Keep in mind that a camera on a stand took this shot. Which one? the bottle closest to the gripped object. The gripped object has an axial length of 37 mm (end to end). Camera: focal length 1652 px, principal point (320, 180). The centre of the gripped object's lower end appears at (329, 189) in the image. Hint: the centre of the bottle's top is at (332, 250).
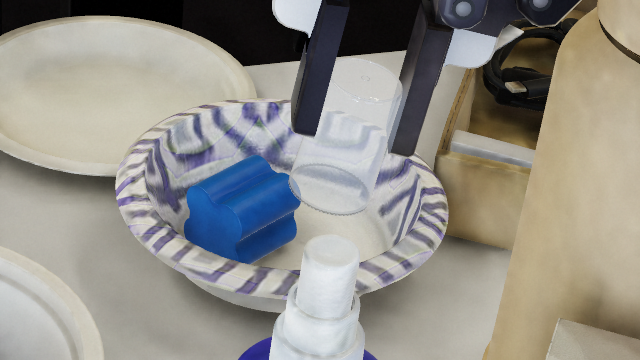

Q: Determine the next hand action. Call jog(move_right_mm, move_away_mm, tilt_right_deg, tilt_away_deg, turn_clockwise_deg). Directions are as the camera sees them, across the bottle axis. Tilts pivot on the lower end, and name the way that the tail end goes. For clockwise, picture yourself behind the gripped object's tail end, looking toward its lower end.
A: jog(3.1, 3.6, -9, -1, 0)
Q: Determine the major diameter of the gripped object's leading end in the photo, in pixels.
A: 84
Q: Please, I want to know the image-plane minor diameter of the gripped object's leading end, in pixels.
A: 47
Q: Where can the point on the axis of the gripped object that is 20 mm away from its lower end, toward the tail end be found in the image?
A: (348, 130)
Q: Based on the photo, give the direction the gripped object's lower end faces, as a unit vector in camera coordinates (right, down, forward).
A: [-0.25, 0.79, 0.56]
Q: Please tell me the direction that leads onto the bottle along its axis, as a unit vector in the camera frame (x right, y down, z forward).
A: [-0.10, 0.81, 0.58]
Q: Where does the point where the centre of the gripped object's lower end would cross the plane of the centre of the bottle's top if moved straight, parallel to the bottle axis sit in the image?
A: (320, 256)
